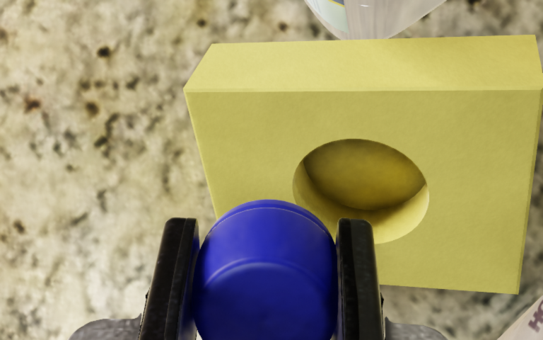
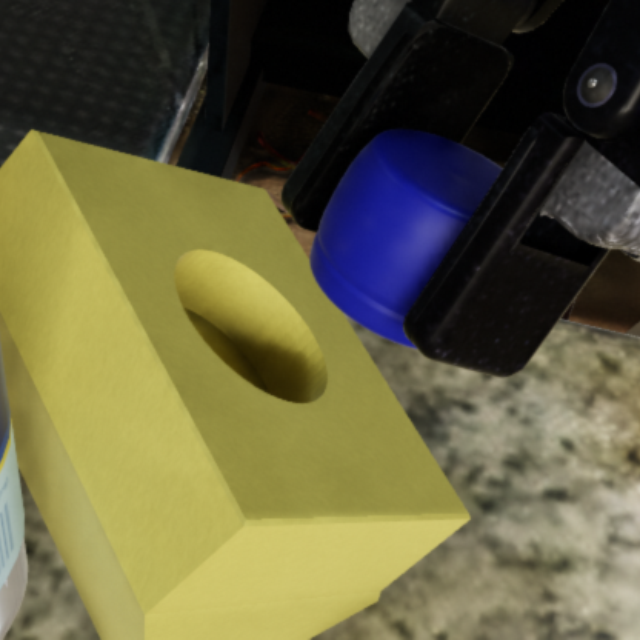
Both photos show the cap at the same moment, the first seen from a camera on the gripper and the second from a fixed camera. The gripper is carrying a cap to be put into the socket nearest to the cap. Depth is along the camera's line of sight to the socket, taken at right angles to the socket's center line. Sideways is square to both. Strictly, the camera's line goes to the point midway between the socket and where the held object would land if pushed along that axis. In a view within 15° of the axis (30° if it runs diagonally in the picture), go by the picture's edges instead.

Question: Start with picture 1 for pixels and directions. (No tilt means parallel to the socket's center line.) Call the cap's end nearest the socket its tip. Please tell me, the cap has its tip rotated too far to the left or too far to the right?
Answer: Too far to the left.

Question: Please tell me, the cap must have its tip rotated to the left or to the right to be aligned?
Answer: To the right.

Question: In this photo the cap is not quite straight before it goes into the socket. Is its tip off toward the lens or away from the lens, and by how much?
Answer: Away from the lens, 15°

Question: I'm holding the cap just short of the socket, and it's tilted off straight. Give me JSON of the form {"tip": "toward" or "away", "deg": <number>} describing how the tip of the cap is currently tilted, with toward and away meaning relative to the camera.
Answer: {"tip": "away", "deg": 15}

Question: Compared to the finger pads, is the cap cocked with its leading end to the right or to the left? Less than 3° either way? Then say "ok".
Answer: ok
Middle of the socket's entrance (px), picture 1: x=359, y=194
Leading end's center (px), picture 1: x=269, y=254
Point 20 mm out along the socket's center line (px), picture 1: x=348, y=250
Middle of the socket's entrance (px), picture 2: x=252, y=324
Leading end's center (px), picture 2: x=392, y=297
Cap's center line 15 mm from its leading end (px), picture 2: x=434, y=220
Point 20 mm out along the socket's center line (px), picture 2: x=328, y=249
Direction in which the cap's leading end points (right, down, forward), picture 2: [-0.36, 0.79, 0.50]
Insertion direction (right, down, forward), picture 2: [-0.62, 0.64, 0.46]
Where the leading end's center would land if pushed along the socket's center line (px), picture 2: x=284, y=399
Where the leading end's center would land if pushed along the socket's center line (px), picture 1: x=293, y=181

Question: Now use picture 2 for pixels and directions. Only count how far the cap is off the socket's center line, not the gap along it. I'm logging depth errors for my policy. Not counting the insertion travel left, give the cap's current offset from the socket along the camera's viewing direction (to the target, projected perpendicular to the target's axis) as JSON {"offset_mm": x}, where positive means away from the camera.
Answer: {"offset_mm": -11}

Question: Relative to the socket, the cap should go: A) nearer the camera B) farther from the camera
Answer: B
